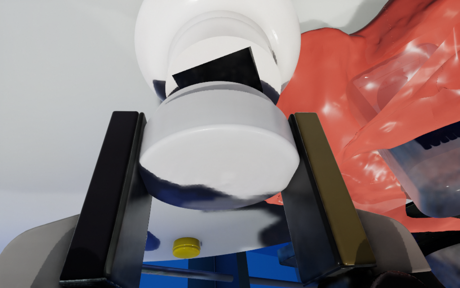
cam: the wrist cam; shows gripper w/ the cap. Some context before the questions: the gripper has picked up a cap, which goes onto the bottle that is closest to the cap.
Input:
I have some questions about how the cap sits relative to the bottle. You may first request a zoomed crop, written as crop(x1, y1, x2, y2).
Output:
crop(110, 0, 330, 220)
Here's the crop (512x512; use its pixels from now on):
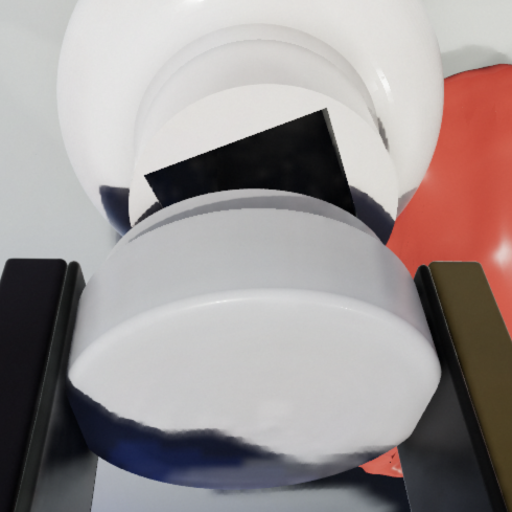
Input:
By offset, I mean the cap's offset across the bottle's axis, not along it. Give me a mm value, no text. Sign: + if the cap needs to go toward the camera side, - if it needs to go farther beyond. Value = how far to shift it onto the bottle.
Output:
9.0
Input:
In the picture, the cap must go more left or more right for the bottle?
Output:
More right
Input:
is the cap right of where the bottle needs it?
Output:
no
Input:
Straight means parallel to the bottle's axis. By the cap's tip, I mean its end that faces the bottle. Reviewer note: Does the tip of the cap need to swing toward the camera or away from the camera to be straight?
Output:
The tip needs to swing 7° away from the camera.
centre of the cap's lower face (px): (249, 307)
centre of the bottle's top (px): (265, 220)
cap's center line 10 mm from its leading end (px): (254, 375)
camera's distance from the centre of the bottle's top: 6.8 cm
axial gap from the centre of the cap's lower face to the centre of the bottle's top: 5.2 mm
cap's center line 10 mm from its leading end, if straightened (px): (253, 368)
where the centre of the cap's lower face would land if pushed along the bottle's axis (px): (247, 280)
